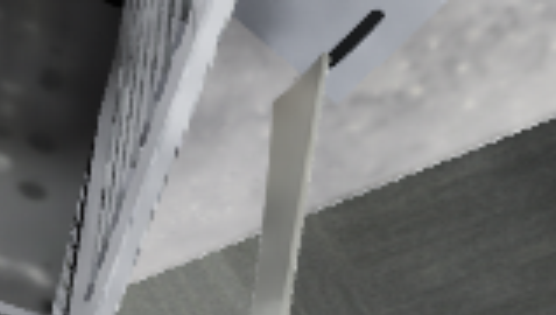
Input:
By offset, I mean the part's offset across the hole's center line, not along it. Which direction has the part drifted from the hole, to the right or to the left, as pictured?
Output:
It has drifted to the left.
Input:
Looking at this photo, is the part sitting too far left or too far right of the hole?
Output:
It's sitting too far left.
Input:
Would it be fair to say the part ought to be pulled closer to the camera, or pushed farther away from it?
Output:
pushed
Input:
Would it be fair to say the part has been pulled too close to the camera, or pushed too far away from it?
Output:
pulled
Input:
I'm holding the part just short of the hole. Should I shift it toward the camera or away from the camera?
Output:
I should shift it away from the camera.
